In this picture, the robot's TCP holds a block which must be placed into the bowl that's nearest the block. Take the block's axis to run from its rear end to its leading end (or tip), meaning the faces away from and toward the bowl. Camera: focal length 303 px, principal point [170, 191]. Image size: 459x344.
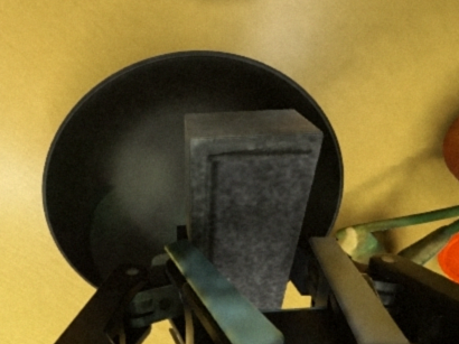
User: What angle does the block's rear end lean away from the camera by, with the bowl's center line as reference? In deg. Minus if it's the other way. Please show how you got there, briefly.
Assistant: Leading end at [229, 221]
30 mm back along its center line: [242, 260]
If it were straight, that would be at [241, 257]
The difference has a component of 3.0 px away from the camera
At about 1.61 px/mm, that's 3.0 / 1.61 = 1.9 mm
Its rear end leans asin(1.9 / 30) = 4° that way, so its leading end points toward the camera
Answer: 4
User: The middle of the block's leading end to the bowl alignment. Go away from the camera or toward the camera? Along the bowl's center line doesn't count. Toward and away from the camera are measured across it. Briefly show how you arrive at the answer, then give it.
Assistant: Leading end at [229, 221], bowl at [192, 213]
Gap along the axis ≈ 6.6 mm
Pushed straight in, it lands at [227, 215]
Its miss has a component of 9.5 px away from the camera
Scale that way ≈ 1.45 px/mm
Offset = 9.5 / 1.45 = 6.6 mm
Answer: Toward
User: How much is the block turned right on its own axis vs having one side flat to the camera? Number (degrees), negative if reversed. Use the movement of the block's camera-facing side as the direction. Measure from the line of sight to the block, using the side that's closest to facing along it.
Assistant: 18
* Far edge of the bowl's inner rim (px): [218, 310]
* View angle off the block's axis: 39°
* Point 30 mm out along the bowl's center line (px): [197, 246]
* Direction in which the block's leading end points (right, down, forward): [-0.03, -0.52, 0.85]
